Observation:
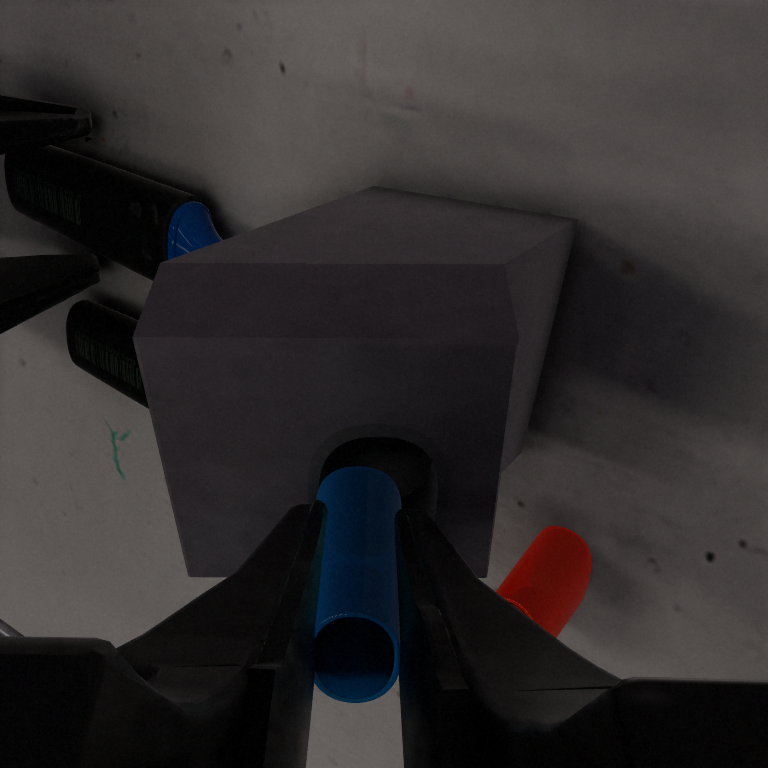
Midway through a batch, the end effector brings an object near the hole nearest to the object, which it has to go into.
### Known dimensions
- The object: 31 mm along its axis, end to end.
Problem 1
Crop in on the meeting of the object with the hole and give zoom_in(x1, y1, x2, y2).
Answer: zoom_in(190, 290, 600, 700)
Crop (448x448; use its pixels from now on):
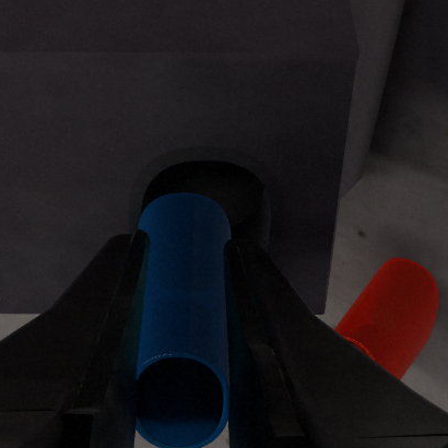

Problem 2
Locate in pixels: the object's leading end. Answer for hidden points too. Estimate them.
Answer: (184,247)

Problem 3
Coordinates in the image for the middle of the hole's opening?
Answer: (205,230)

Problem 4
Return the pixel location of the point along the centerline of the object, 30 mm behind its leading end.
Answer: (179,401)

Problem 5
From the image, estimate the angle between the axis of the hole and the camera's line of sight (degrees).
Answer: 48 deg

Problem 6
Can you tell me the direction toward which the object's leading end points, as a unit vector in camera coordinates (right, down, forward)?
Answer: [0.00, -0.64, 0.77]

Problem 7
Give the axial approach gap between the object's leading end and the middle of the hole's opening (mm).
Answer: 0.6 mm

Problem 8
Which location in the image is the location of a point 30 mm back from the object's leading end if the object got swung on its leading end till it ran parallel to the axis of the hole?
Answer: (180,401)

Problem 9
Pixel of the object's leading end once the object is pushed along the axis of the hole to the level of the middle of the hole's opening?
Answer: (184,244)

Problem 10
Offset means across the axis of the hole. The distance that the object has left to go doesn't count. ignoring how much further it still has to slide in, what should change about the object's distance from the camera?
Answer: make it closer

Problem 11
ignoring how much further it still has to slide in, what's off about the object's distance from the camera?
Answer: it's too far

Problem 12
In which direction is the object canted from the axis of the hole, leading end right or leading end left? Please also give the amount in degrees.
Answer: 0 deg

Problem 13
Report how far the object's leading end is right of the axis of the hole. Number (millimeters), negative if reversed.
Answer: -3.6

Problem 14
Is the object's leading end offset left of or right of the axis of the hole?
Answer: Left
